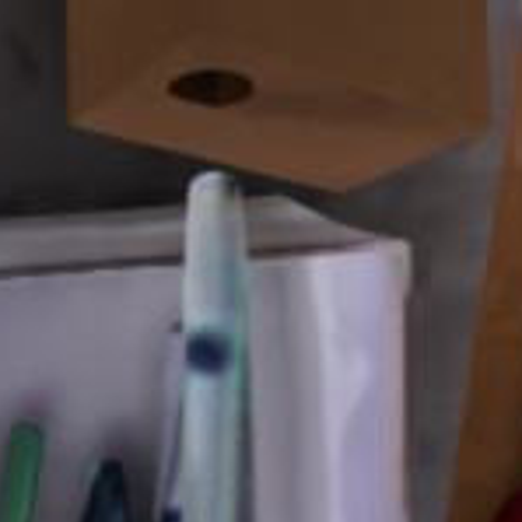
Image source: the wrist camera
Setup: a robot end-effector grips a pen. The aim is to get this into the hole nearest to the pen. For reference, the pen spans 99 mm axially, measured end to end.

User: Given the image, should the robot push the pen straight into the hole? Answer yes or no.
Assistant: No. Swing the pen's back end 15° to the far side, pivoting on its leading end. Then guide it straight in.

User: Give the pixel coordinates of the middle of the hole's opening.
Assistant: (211, 89)

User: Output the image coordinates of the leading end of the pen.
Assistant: (214, 180)

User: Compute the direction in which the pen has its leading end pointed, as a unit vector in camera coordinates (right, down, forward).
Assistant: [-0.02, -0.95, 0.31]

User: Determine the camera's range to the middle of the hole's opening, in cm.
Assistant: 15.2 cm

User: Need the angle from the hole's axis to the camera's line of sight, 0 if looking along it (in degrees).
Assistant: 66

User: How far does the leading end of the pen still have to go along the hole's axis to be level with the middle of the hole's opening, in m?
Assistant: 0.0120 m

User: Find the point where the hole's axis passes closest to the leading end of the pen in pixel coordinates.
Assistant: (213, 181)

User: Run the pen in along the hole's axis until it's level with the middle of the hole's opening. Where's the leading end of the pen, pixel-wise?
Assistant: (212, 89)
